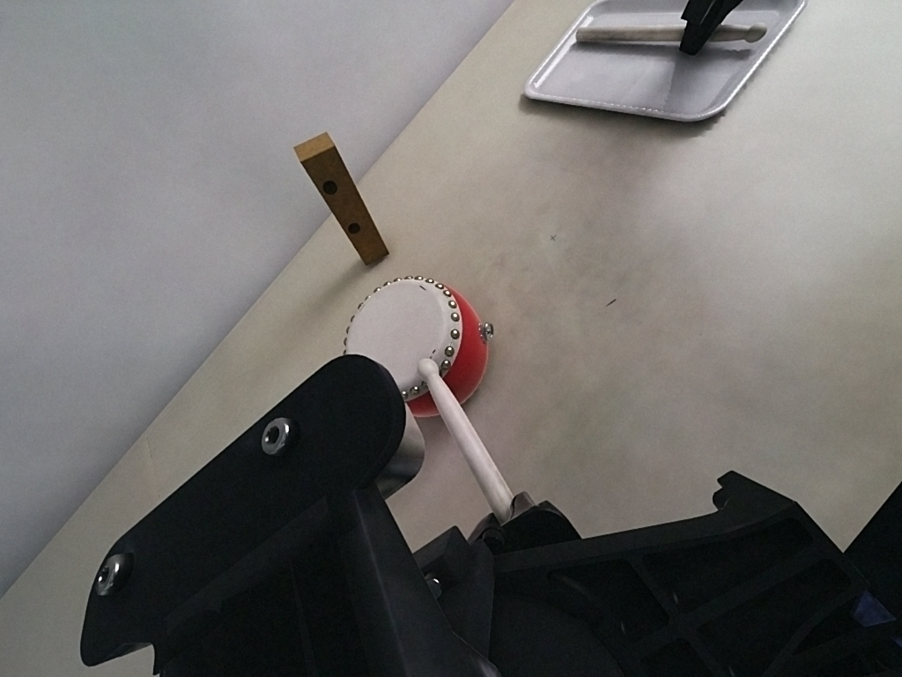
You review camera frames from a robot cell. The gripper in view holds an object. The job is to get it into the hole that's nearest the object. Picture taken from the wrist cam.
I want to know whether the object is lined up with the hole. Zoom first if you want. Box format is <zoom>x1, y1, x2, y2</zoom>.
<zoom>270, 130, 580, 440</zoom>
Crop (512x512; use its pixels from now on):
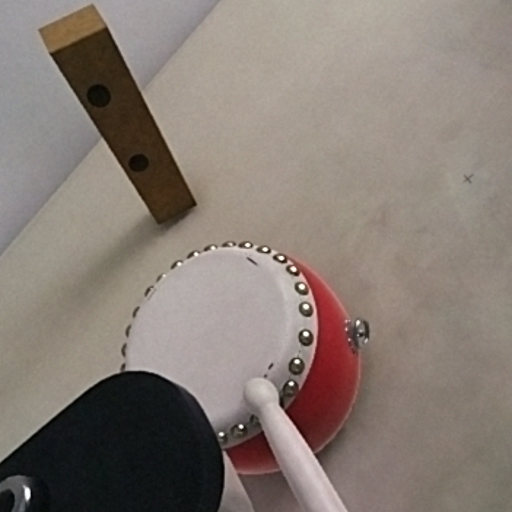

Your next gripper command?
It's lined up and straight, so push it straight in.
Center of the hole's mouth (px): (98,96)
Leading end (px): (251,381)
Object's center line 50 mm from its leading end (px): (306,477)
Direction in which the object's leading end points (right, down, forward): [-0.48, -0.72, 0.50]
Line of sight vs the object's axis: 61 deg
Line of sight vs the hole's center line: 28 deg
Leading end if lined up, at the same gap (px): (251,381)
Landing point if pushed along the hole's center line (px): (98,96)
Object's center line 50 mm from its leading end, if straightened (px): (304,479)
